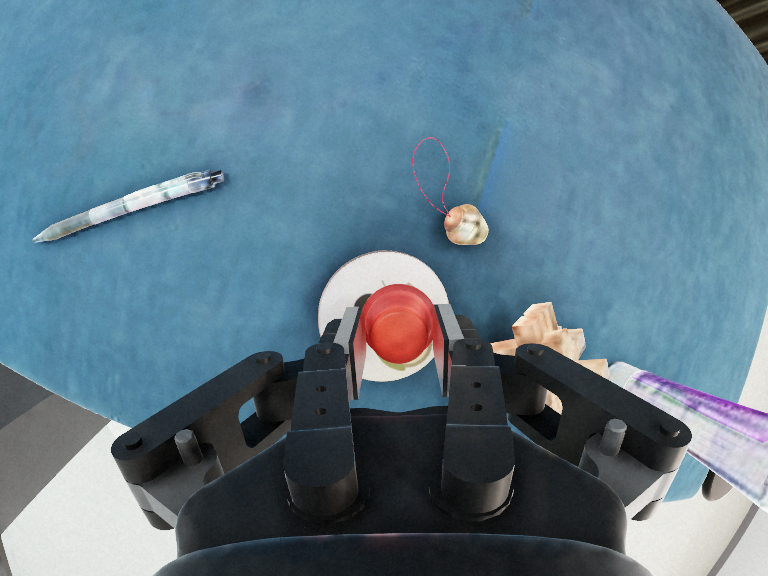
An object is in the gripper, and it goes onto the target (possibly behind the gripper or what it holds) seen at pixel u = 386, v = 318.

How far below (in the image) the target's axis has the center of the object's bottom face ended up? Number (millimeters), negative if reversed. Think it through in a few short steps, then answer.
Leading end at (398, 321), target at (386, 318)
Gap along the axis ≈ 34.5 mm
Pushed straight on, it lands at (385, 307)
Its miss has a component of 11.2 px toward the top of the picture
Scale that way ≈ 1.86 px/mm
Offset = 11.2 / 1.86 = 6.0 mm
Answer: -6.0
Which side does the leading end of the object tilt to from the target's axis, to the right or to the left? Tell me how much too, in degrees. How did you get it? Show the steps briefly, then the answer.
Leading end at (398, 321)
20 mm back along its center line: (398, 333)
If it were straight, that would be at (409, 332)
The difference has a component of 10.0 px to the left
At about 2.52 px/mm, that's 10.0 / 2.52 = 4.0 mm
Its back end leans asin(4.0 / 20) = 12° that way, so its leading end points to the right
Answer: 12 deg right
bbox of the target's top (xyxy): [318, 251, 450, 381]
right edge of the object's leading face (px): (437, 321)
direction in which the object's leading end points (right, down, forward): [0.04, -0.14, 0.99]
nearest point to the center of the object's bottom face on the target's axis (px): (399, 334)
